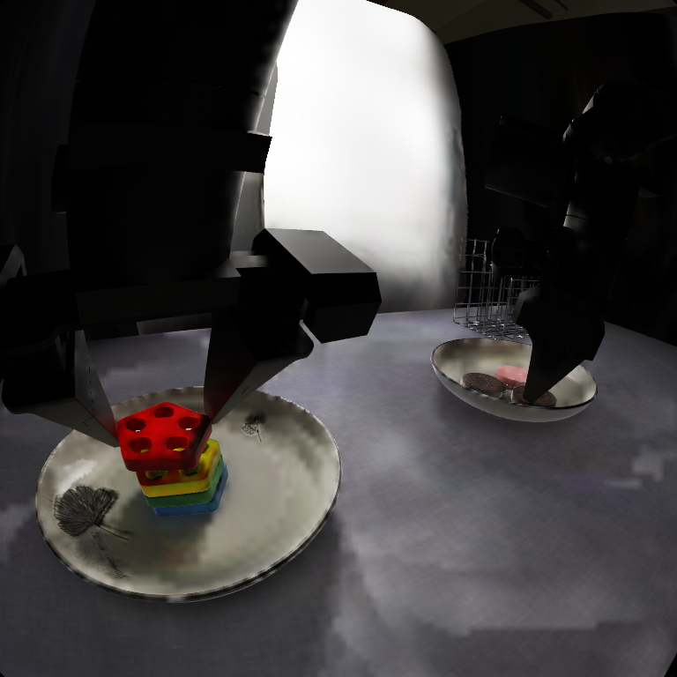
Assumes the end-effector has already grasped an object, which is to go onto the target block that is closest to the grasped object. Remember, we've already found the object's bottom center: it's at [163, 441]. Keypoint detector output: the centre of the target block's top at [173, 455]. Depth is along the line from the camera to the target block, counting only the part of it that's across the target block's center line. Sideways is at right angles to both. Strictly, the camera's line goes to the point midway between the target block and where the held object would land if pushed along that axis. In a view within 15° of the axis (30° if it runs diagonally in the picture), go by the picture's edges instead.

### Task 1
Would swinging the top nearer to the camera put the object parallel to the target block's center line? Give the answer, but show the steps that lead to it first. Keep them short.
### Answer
If it were straight, the object would be seen about 57° from end-on
It's seen about 53° from end-on
Its top leans 57 - 53 = 4° nearer to the camera, so its bottom points further from the camera
Answer: no
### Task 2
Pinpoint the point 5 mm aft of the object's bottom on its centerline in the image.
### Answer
[162, 434]
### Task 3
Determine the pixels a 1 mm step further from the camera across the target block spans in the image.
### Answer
1.1
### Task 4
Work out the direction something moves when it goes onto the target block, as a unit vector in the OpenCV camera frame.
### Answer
[-0.03, 0.95, 0.31]
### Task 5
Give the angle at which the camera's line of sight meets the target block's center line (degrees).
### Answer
54
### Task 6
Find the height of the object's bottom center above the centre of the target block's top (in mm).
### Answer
11.9
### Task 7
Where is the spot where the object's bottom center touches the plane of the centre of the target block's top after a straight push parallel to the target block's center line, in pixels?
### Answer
[168, 459]
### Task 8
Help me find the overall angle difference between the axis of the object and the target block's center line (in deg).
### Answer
4
